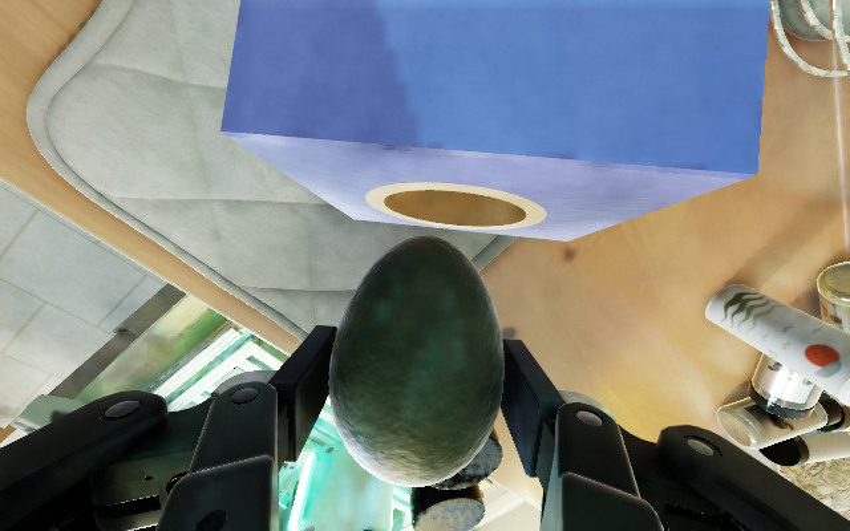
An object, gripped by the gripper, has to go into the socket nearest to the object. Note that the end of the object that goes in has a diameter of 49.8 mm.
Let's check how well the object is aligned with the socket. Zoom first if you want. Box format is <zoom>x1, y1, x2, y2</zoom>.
<zoom>290, 101, 720, 531</zoom>
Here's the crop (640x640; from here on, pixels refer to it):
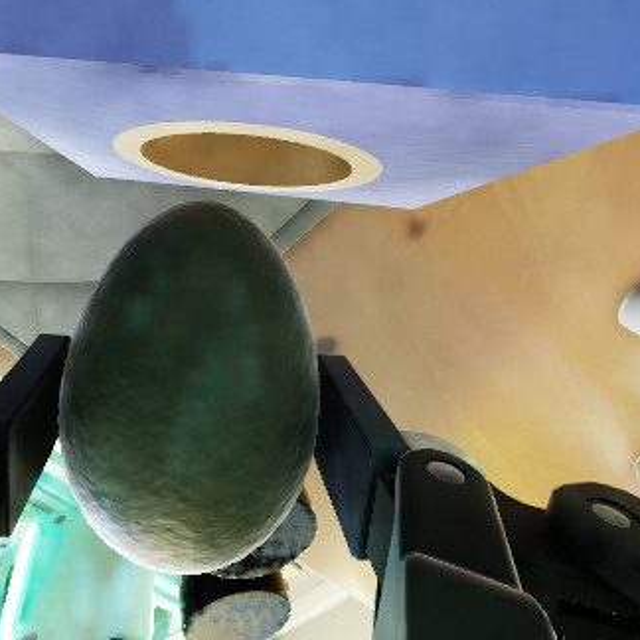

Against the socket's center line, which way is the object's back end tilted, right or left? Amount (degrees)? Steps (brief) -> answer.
Leading end at (209, 199)
50 mm back along its center line: (188, 409)
If it were straight, that would be at (184, 409)
The difference has a component of 4.3 px right
At about 4.24 px/mm, that's 4.3 / 4.24 = 1.0 mm
Its back end leans asin(1.0 / 50) = 1° that way, so its leading end points left
Answer: right, 1°
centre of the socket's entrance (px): (243, 165)
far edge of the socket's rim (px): (238, 184)
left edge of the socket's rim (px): (141, 154)
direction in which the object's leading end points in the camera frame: [0.10, -0.99, 0.04]
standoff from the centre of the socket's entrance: 9.8 mm
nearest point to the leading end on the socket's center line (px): (239, 204)
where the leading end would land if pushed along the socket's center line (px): (214, 159)
